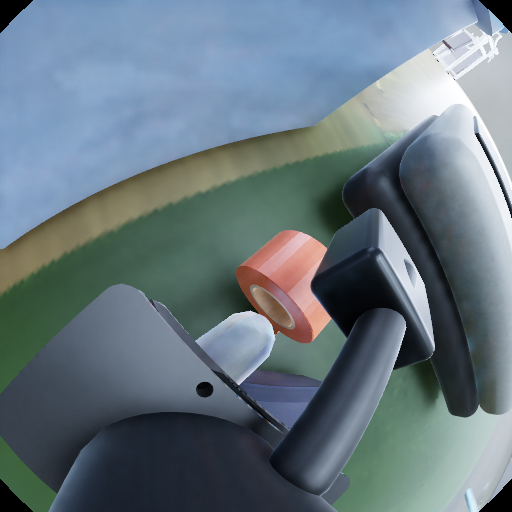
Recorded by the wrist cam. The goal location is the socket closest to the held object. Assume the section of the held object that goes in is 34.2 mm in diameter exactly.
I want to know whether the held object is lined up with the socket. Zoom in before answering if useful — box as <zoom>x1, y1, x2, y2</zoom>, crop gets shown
<zoom>180, 250, 320, 390</zoom>
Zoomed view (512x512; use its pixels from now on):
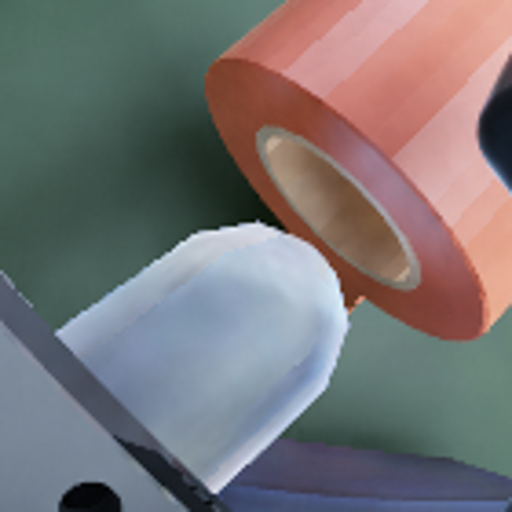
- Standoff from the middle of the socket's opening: 9.5 mm
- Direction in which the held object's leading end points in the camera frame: [0.75, -0.55, 0.37]
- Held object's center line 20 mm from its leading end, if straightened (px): (234, 341)
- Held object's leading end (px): (317, 261)
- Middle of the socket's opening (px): (335, 211)
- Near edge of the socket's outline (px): (357, 187)
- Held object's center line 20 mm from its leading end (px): (229, 336)
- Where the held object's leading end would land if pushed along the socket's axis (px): (354, 224)
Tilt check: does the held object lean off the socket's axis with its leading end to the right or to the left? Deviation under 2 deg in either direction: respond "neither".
Right
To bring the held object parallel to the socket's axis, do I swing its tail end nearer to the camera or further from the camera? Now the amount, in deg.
1 deg nearer
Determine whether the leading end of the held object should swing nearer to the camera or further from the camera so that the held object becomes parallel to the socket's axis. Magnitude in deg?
1 deg further
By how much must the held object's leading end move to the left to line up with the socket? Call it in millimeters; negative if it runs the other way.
+4.1
